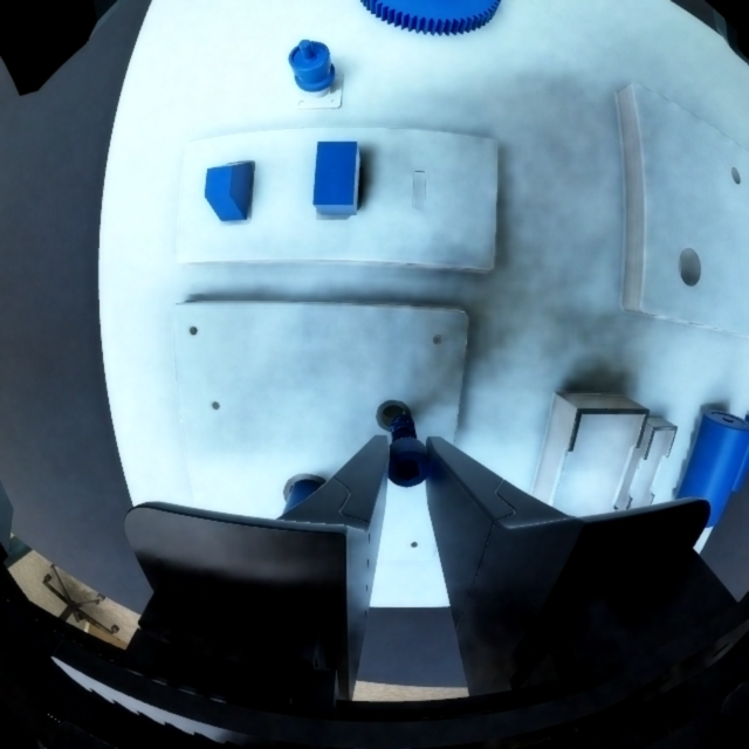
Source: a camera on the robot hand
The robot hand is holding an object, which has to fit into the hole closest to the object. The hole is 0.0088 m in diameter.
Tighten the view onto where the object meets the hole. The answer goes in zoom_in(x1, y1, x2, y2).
zoom_in(330, 380, 450, 500)
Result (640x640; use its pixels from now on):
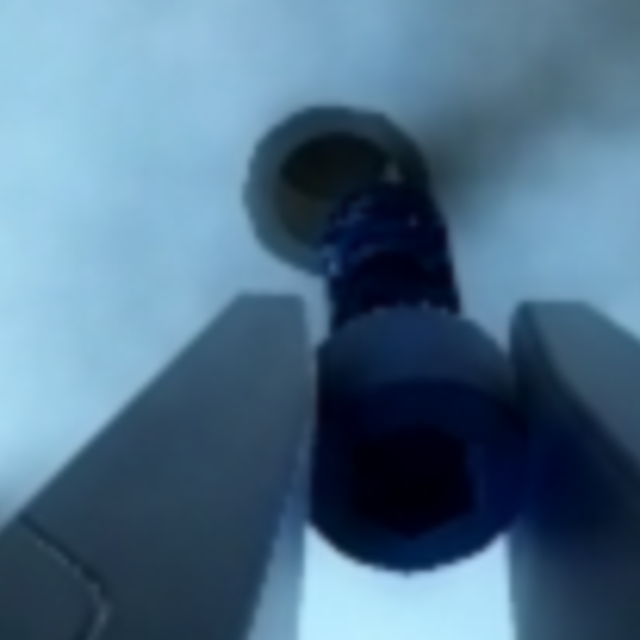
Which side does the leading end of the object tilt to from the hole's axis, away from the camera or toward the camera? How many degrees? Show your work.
If it were straight, the object would be seen about 23° from end-on
It's seen about 28° from end-on
Its tail end leans 28 - 23 = 5° away from the camera, so its leading end points toward the camera
So: toward, 5°
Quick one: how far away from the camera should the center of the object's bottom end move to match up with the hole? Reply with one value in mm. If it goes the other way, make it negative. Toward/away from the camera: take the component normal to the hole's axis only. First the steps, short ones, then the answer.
Leading end at (384, 235), hole at (337, 193)
Gap along the axis ≈ 4.5 mm
Pushed straight in, it lands at (380, 210)
Its miss has a component of 22.4 px away from the camera
Scale that way ≈ 13.61 px/mm
Offset = 22.4 / 13.61 = 1.6 mm
So: -1.6
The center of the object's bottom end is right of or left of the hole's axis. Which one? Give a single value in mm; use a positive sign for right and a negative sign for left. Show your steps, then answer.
Leading end at (384, 235), hole at (337, 193)
Gap along the axis ≈ 4.5 mm
Pushed straight in, it lands at (380, 210)
Its miss has a component of 39.9 px right
Scale that way ≈ 14.54 px/mm
Offset = 39.9 / 14.54 = 2.7 mm
So: 2.7
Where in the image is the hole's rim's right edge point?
(401, 184)
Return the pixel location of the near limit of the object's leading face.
(376, 179)
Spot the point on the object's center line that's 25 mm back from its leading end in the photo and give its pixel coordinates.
(411, 447)
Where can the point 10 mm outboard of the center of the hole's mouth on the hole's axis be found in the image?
(344, 250)
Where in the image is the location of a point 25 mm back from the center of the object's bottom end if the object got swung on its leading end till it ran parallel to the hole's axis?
(413, 410)
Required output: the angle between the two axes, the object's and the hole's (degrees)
5°
